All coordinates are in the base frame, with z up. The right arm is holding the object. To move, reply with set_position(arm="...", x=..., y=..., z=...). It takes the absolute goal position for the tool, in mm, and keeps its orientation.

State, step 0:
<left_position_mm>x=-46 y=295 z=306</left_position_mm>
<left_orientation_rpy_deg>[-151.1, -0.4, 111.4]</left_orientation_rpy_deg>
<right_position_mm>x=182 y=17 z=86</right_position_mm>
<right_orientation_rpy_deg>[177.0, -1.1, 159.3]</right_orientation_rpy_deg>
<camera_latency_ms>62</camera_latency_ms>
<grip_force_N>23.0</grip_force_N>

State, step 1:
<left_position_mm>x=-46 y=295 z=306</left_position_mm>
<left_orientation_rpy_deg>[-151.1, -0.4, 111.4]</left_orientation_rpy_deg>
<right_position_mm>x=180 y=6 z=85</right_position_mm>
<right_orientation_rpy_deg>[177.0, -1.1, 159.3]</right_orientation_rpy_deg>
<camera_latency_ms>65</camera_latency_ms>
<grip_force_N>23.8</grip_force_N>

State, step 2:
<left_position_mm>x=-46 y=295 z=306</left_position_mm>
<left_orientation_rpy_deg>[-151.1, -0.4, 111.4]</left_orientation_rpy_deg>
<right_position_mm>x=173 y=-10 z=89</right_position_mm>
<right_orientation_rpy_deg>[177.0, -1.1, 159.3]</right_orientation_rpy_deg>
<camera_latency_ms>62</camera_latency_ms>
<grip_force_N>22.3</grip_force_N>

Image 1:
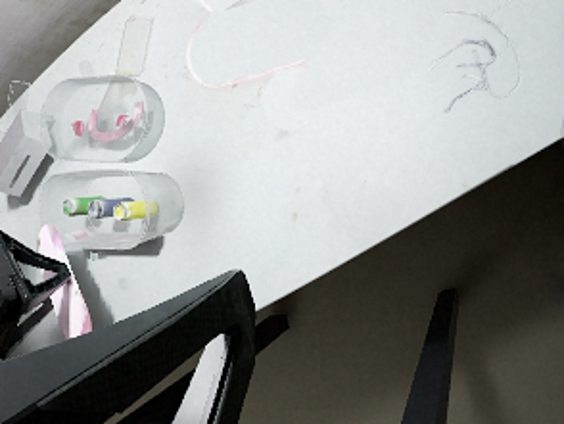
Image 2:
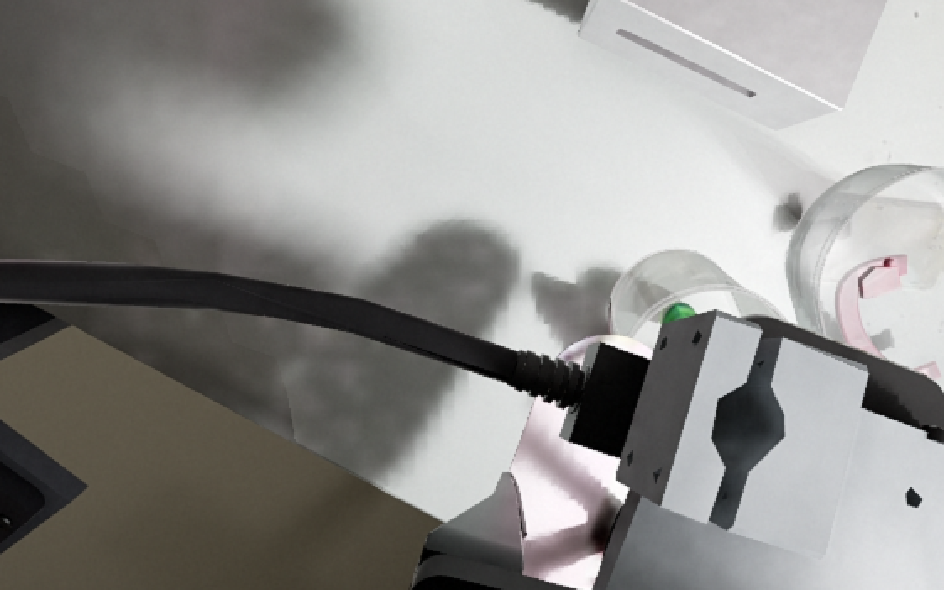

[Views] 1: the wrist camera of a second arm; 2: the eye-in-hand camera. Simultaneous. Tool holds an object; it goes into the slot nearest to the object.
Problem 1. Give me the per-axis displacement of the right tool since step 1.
x=-7 y=-16 z=4
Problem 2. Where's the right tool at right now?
x=173 y=-10 z=89
